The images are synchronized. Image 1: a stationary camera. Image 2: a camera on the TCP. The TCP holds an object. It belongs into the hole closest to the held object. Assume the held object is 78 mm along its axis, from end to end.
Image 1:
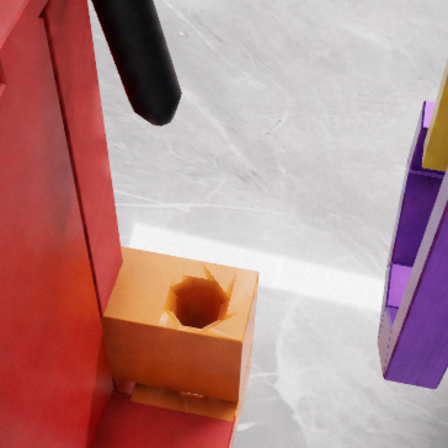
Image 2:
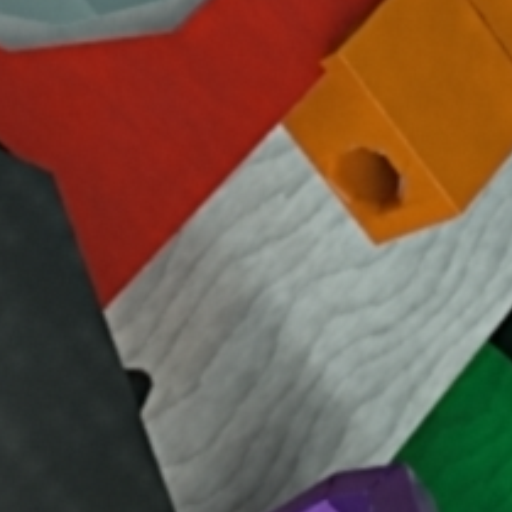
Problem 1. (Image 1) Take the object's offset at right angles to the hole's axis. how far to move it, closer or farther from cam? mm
closer, 1.0 mm

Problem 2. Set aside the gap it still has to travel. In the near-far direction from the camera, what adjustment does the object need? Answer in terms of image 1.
Move it nearer the camera.

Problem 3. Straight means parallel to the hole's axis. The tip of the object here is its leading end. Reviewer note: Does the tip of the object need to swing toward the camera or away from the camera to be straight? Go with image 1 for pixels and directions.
The tip needs to swing 7° away from the camera.

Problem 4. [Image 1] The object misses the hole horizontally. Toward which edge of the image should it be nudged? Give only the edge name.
right

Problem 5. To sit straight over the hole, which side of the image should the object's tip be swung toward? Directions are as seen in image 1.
Left
